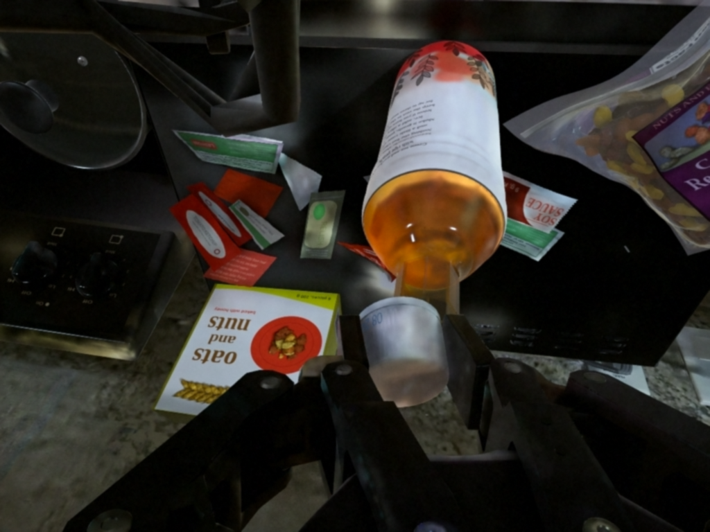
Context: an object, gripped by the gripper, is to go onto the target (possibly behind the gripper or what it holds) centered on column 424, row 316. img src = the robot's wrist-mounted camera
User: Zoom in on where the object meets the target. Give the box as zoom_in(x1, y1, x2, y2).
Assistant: zoom_in(300, 200, 480, 380)
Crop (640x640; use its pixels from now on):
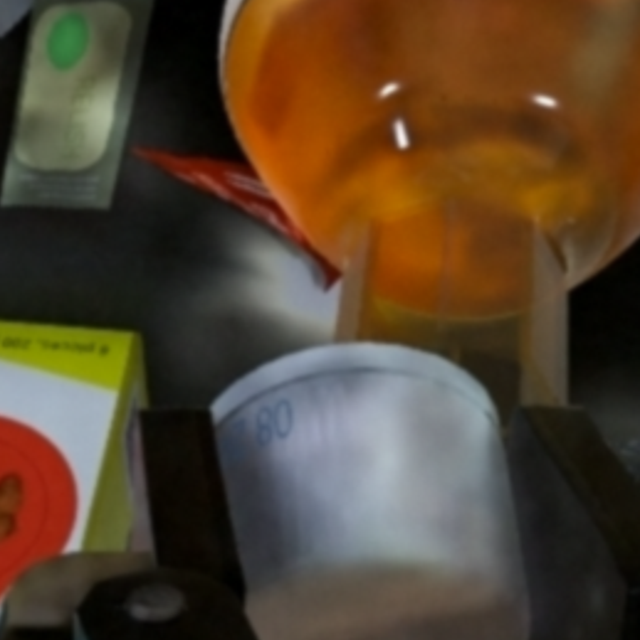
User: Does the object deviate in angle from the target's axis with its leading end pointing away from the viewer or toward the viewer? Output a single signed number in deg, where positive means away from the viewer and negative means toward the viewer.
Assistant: 1
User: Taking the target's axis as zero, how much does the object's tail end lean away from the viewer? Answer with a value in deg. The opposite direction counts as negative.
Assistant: -1
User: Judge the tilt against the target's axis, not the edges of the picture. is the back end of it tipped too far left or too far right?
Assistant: right
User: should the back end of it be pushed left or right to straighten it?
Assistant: left
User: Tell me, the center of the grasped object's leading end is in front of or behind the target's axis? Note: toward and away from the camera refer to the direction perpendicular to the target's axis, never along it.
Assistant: In front
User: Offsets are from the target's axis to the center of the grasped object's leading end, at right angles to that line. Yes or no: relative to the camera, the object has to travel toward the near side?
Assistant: No
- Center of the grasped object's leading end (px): (346, 447)
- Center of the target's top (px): (444, 412)
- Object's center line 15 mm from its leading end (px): (361, 569)
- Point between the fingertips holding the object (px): (345, 501)
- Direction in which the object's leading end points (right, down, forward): [-0.03, -0.68, 0.74]
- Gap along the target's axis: 1.2 cm
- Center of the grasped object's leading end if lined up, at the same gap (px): (440, 501)
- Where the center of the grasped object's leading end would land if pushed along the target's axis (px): (355, 358)
